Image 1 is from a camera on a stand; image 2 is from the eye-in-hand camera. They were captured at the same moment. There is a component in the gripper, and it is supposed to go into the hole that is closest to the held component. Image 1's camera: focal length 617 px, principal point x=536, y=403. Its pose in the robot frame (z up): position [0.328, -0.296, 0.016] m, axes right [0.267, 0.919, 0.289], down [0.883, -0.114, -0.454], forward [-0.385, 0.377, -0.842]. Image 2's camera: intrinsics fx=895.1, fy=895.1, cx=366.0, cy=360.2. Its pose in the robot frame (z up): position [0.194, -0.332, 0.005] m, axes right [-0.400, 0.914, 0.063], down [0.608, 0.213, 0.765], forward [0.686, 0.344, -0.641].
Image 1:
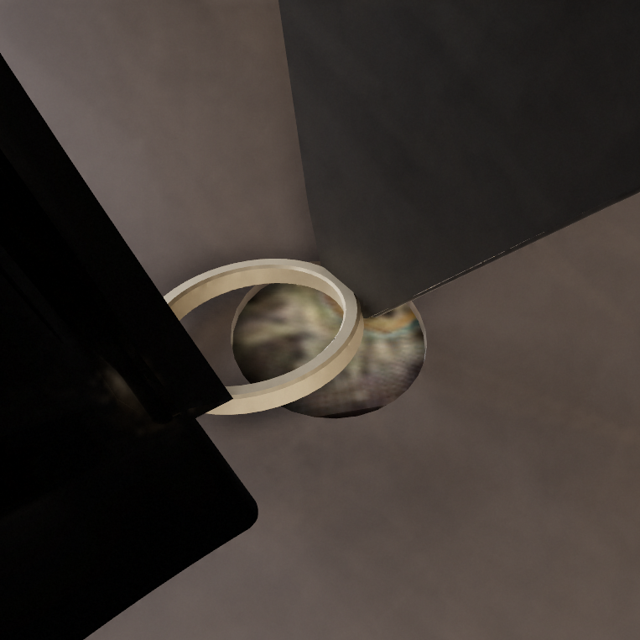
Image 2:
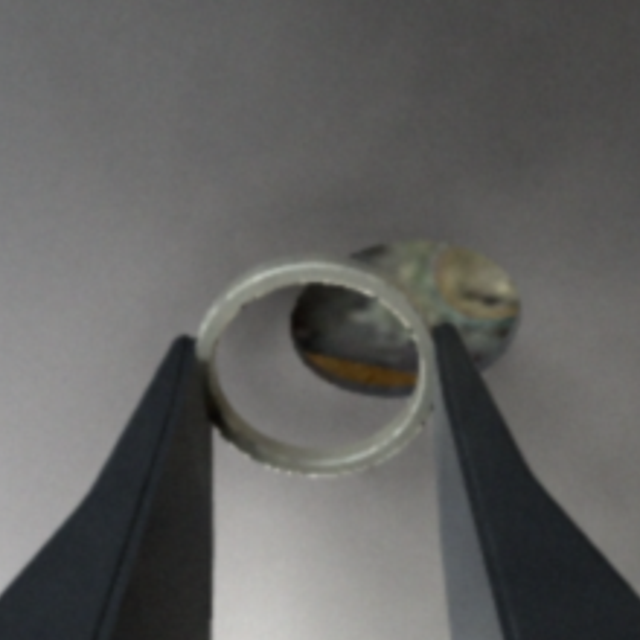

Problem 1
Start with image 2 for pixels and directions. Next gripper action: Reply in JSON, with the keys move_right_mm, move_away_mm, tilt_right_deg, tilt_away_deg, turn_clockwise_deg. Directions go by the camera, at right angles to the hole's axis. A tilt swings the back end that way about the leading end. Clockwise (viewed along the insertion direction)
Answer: {"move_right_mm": 11.7, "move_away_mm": 1.6, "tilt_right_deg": 1, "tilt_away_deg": 20, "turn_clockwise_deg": 0}
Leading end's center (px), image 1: x=257, y=337
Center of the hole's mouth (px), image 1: x=333, y=334
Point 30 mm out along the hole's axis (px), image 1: x=336, y=201
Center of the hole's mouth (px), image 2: x=406, y=326
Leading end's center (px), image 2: x=318, y=364
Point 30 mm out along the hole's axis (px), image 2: x=430, y=527
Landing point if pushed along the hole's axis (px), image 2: x=316, y=325
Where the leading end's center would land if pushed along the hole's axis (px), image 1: x=261, y=360

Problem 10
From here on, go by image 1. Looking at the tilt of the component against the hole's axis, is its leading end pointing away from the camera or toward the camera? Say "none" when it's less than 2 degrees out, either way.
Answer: Toward

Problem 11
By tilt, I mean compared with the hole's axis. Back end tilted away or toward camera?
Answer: away

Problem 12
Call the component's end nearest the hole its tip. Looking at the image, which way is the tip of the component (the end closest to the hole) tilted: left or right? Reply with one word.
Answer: right
